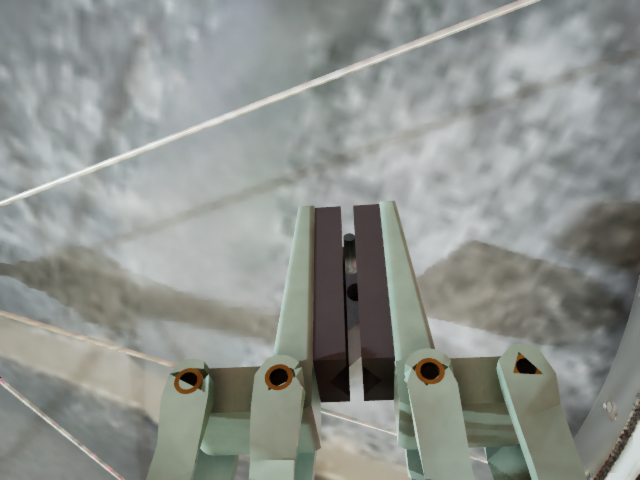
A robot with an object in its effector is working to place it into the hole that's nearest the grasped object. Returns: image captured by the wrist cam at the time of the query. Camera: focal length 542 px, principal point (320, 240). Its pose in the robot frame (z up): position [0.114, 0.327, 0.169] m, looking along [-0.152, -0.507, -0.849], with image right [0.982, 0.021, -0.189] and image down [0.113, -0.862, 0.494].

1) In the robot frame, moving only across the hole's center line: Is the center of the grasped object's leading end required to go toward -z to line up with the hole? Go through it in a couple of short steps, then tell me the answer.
Move to the right ≈ 1.8 mm, along [0.98, 0.08, -0.16]
Move away from the viewer ≈ -2.3 mm, along [-0.18, 0.40, -0.90]
z: 1.8 × -0.16 + -2.3 × -0.9 = 1.8 mm
Final answer: no

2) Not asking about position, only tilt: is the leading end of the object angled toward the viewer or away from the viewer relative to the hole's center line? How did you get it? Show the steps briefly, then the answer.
If it were straight, the object would be seen about 33° from end-on
It's seen about 45° from end-on
Its rear end leans 45 - 33 = 12° away from the viewer, so its leading end points toward the viewer
Final answer: toward

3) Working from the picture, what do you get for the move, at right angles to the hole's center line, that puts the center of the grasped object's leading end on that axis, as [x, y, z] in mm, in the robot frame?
[2.1, -0.8, 1.8]

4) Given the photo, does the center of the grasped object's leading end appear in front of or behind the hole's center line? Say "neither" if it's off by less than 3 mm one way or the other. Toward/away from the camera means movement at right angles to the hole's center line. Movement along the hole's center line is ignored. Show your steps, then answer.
Leading end at (350, 268), hole at (357, 292)
Gap along the axis ≈ 10.8 mm
Pushed straight in, it lands at (351, 286)
Its miss has a component of 6.0 px away from the viewer
Scale that way ≈ 2.59 px/mm
Offset = 6.0 / 2.59 = 2.3 mm
Final answer: neither

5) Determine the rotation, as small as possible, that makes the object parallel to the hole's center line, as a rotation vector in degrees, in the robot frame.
[12, 1, -2]

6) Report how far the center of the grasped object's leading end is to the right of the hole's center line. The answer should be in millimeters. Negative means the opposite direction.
-1.8

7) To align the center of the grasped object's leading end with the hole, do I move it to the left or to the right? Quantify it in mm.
right, 1.8 mm

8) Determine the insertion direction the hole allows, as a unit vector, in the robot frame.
[0.01, -0.91, -0.41]
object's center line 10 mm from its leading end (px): (349, 245)
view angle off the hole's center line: 30 degrees
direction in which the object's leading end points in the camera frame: [0.08, 0.74, 0.67]
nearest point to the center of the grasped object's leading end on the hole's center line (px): (356, 274)
